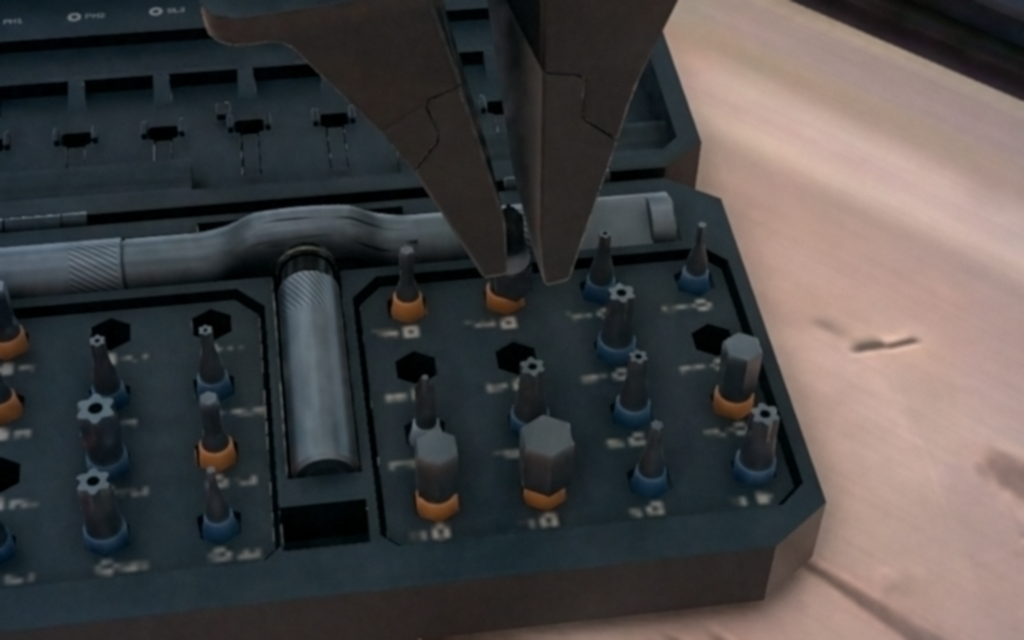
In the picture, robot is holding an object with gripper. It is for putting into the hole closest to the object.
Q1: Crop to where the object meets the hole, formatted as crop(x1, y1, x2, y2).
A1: crop(320, 100, 680, 460)
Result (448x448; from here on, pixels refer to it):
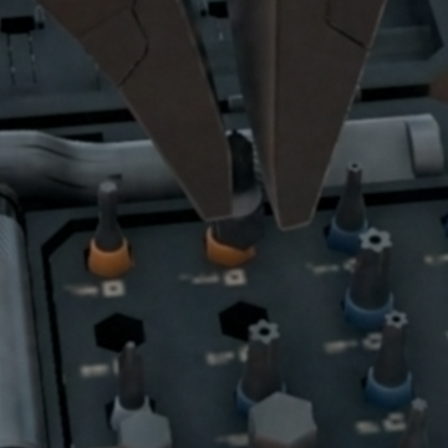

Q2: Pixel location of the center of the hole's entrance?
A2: (244, 321)

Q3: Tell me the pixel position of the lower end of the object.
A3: (240, 231)

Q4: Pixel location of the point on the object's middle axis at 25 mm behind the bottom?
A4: (235, 138)

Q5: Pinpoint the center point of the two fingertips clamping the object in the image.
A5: (245, 208)

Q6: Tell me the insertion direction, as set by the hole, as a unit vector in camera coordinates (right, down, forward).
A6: [-0.02, 0.69, 0.72]

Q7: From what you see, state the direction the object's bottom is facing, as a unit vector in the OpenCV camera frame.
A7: [0.03, 0.46, 0.89]

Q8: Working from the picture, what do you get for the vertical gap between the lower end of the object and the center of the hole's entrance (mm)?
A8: 15.2 mm

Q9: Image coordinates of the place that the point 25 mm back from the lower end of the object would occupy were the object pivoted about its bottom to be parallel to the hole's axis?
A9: (244, 96)

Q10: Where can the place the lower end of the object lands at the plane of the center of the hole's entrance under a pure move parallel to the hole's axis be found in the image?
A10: (237, 305)

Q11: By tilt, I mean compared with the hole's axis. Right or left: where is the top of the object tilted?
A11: left

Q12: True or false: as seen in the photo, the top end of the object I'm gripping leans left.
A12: True

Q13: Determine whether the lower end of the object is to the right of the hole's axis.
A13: no

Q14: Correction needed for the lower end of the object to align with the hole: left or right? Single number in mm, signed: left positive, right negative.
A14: -1.1

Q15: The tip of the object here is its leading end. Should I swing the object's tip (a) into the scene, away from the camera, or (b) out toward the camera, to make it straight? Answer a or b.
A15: b

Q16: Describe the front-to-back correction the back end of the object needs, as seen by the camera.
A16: Leaning away from the camera

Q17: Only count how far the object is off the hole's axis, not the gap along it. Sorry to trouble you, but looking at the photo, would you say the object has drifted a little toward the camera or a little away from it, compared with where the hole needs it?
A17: away

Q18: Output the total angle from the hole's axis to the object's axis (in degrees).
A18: 16 degrees
